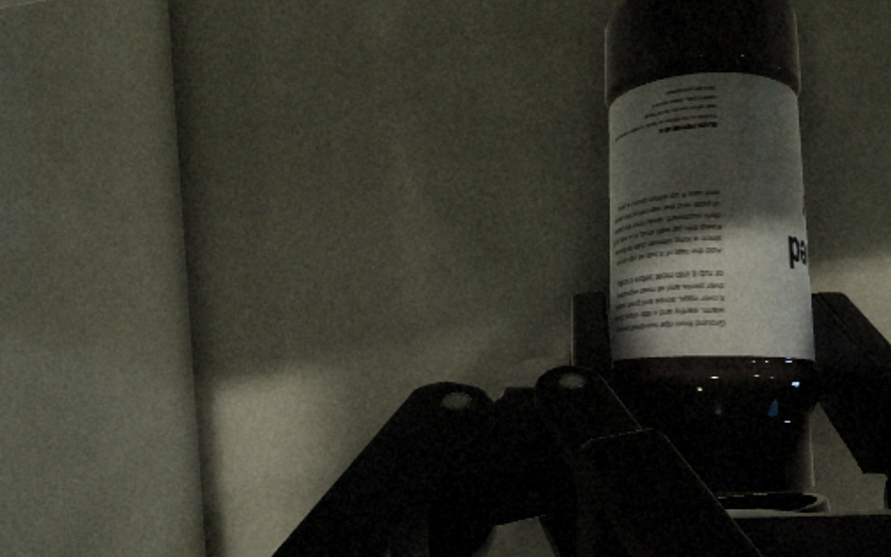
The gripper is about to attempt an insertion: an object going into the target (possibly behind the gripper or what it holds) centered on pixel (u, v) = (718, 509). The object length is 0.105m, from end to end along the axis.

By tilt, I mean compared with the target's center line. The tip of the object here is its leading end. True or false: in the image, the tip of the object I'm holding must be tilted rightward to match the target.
True
